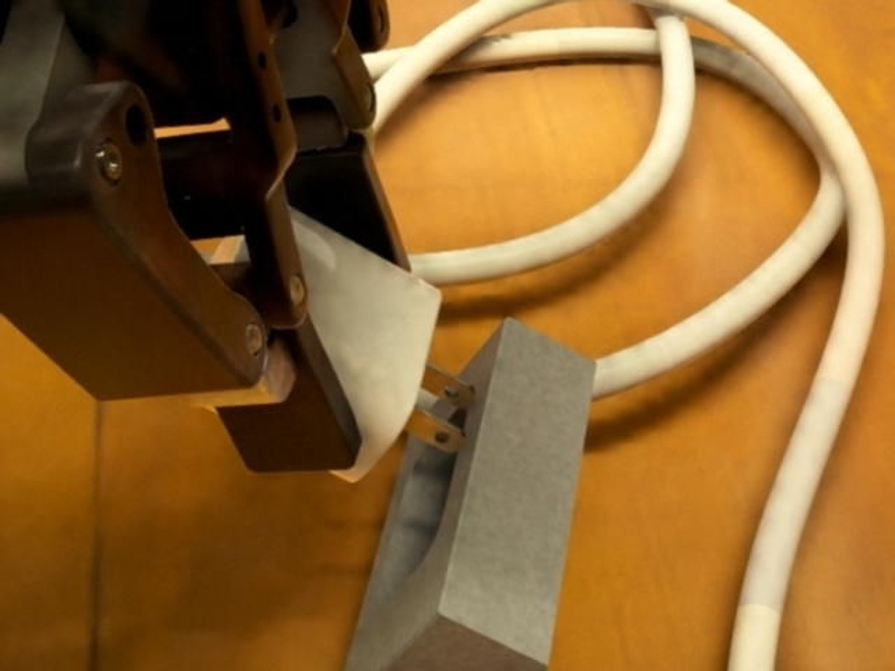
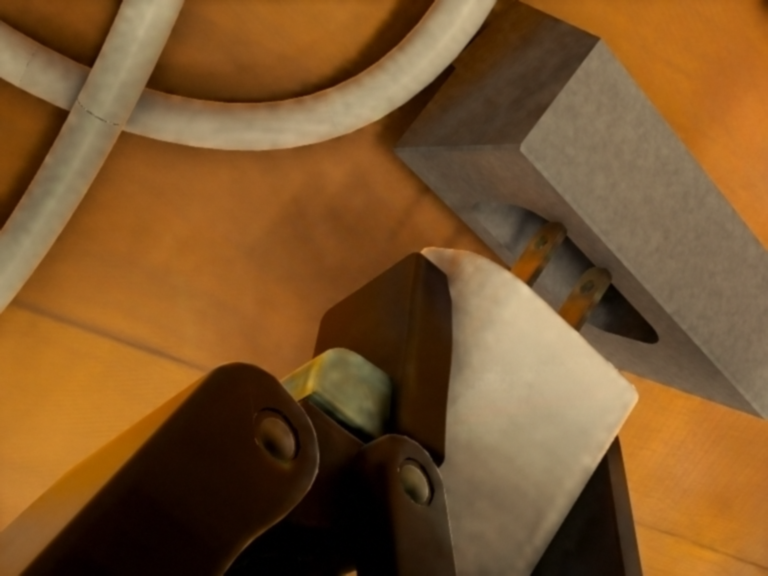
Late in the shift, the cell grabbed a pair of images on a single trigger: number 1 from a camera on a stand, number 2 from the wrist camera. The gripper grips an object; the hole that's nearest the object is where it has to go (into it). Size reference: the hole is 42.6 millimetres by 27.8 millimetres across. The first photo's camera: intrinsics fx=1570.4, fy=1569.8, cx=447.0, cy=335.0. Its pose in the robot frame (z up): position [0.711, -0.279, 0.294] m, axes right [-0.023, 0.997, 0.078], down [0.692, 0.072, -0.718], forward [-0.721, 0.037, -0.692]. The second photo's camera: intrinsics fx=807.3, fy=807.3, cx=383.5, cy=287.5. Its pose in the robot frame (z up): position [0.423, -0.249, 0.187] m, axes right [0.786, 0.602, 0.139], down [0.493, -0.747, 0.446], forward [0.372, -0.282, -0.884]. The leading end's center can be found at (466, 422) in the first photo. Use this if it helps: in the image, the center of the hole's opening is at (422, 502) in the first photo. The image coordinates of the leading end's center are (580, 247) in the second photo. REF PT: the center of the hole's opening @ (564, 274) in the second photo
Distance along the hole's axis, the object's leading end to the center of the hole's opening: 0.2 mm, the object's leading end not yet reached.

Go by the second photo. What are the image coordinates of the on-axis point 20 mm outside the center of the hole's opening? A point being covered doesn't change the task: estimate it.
(504, 356)

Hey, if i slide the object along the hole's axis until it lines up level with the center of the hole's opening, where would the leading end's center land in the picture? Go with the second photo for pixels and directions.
(581, 246)

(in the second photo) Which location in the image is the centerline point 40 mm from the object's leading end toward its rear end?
(451, 442)

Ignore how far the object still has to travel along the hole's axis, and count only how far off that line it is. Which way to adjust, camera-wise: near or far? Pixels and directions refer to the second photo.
Far.

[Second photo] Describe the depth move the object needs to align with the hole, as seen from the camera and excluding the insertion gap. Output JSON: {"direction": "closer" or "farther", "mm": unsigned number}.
{"direction": "farther", "mm": 18.7}

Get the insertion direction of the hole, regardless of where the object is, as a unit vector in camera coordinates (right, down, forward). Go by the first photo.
[0.87, 0.45, 0.21]

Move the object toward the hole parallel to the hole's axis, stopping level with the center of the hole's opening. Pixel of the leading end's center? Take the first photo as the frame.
(467, 422)

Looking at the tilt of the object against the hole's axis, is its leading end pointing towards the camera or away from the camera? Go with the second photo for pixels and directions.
Away

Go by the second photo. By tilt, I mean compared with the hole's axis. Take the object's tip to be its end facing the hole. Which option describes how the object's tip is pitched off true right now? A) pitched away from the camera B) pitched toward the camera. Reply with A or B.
A

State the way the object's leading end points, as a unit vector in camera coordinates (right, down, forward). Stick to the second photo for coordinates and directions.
[0.57, -0.80, 0.19]

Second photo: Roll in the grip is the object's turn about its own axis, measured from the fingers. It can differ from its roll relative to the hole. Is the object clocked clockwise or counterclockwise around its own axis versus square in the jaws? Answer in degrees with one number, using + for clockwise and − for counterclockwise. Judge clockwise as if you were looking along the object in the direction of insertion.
-2

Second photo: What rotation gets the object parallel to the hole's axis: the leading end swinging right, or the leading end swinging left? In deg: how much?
Right, 2°

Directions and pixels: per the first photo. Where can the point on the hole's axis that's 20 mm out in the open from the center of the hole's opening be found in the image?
(334, 459)
